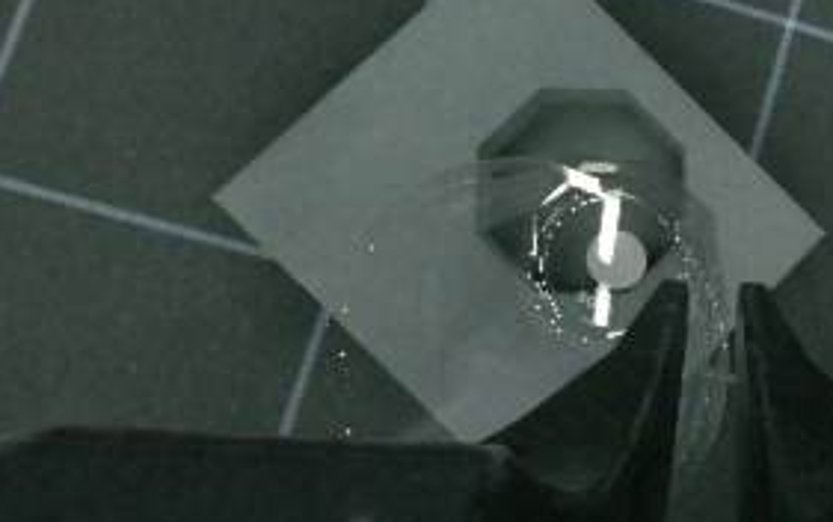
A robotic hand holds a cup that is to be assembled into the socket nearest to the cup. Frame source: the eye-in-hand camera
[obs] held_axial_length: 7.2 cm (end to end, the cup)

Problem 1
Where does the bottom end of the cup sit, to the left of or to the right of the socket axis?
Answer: right

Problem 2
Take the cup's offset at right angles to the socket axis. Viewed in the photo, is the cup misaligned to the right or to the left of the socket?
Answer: Right

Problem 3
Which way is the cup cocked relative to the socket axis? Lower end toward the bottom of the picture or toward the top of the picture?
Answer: up

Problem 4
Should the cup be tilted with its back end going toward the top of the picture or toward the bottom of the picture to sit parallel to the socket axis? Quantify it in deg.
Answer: 15° up

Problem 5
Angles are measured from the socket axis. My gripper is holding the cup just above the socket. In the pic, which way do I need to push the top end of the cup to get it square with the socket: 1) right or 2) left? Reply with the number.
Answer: 1

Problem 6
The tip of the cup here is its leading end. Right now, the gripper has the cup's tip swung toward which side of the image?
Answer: Right

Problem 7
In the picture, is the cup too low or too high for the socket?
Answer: It's too low in the picture.

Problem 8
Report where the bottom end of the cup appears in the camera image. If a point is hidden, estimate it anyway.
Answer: (623,253)

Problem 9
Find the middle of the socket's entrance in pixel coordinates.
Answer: (582,190)

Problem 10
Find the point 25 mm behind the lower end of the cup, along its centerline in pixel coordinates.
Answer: (597,281)

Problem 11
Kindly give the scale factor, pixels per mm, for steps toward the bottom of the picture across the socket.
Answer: 4.0

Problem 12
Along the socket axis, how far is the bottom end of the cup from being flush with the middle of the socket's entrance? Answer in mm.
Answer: Hard to tell from nearly end-on: about 0 to 20 mm. A side view would settle it.

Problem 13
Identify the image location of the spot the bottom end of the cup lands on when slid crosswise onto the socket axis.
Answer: (579,186)
